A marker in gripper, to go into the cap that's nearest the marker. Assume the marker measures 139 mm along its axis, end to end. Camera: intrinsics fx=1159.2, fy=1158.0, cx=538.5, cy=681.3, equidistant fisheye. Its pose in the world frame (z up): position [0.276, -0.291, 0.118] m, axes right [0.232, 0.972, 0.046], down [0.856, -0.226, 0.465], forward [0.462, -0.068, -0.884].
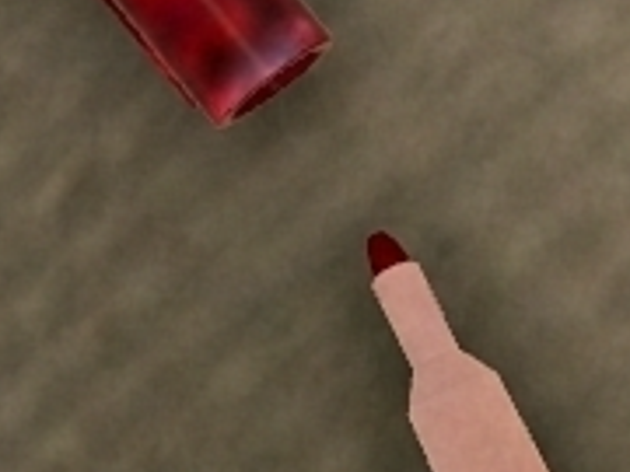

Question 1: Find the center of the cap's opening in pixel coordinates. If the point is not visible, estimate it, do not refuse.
(276, 84)
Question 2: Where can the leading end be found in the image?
(376, 235)
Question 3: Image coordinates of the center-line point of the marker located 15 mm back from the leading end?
(436, 360)
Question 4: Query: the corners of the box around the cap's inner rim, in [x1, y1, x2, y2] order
[232, 50, 320, 118]
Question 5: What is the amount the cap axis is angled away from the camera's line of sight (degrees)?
82.5
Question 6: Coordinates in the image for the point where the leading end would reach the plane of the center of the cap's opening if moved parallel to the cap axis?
(260, 91)
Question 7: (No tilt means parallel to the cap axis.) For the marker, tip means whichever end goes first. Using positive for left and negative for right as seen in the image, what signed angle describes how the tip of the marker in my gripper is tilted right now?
-11.4°
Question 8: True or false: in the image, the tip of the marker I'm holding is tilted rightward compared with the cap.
True
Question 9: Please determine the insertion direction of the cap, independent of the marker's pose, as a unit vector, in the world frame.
[-0.93, -0.38, 0.00]
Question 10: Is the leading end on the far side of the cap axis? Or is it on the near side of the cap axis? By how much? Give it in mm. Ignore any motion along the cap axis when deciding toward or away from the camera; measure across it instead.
Hard to tell from this view: probably between 13 mm to the near side and 1 mm to the near side. I'd look again from closer, or from another side.
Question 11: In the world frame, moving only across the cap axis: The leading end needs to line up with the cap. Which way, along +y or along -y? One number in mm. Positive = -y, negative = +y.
-1
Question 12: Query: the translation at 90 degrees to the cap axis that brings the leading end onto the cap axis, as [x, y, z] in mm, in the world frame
[-0.5, 1.2, -3.5]
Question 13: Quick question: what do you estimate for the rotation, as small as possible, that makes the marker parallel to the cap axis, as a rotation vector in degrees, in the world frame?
[-7, 18, 9]
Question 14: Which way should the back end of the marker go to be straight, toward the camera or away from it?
Away from the camera, by 18.2°.
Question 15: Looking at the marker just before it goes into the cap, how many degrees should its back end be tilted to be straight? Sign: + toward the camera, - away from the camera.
-18.2°
